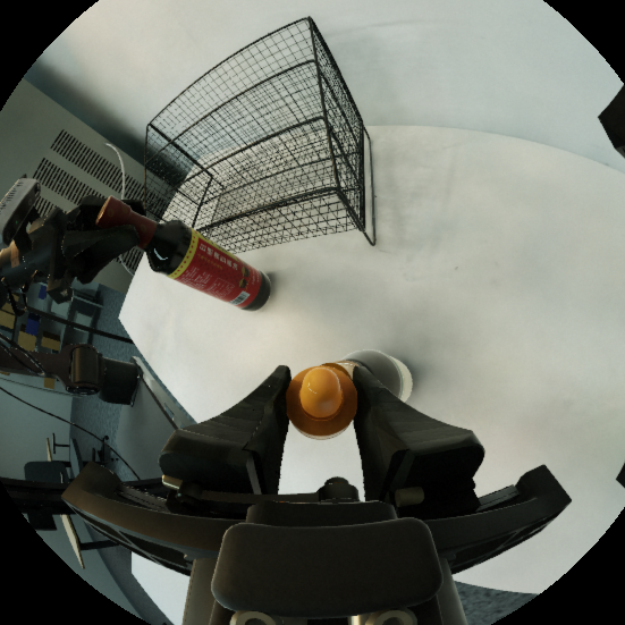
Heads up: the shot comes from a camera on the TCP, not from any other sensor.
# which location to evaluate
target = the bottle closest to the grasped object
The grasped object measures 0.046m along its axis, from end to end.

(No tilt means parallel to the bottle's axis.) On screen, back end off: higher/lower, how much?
Higher, 13°

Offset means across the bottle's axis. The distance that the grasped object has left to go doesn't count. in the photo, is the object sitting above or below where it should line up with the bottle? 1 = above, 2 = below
2

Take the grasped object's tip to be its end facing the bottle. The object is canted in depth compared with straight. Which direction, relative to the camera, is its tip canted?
Away from the camera

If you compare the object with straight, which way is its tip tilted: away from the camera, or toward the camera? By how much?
Away from the camera, 27 degrees
